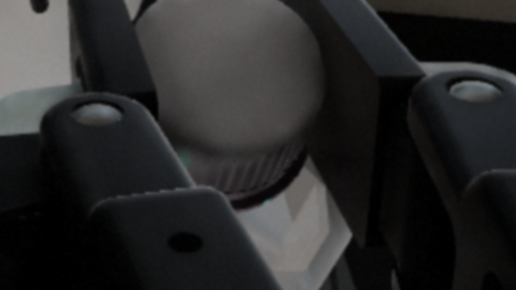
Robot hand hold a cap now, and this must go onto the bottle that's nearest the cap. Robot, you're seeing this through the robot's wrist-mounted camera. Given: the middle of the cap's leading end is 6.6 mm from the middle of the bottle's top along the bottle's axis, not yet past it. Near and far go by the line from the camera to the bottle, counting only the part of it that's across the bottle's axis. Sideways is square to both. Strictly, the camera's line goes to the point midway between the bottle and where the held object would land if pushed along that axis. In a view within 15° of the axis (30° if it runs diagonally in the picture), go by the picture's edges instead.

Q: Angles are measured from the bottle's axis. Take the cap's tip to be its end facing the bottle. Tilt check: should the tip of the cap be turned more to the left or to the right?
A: left
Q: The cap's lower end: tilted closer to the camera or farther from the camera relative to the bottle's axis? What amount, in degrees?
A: Farther, 19 degrees
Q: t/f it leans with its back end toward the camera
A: true
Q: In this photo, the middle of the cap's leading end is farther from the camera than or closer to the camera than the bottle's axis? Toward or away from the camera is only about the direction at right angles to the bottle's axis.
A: Farther
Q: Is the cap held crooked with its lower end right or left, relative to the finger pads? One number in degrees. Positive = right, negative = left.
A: 0
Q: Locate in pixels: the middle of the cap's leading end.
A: [208, 123]
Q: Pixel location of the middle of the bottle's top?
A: [257, 192]
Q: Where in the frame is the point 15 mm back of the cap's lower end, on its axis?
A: [224, 67]
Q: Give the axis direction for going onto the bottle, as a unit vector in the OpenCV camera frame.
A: [-0.19, 0.72, 0.66]
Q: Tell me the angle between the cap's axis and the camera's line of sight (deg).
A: 30 degrees
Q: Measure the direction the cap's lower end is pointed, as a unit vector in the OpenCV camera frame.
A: [0.01, 0.54, 0.84]
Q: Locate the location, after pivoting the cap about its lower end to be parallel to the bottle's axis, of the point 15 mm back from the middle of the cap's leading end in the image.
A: [244, 45]
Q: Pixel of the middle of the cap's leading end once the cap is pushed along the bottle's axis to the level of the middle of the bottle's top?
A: [194, 155]
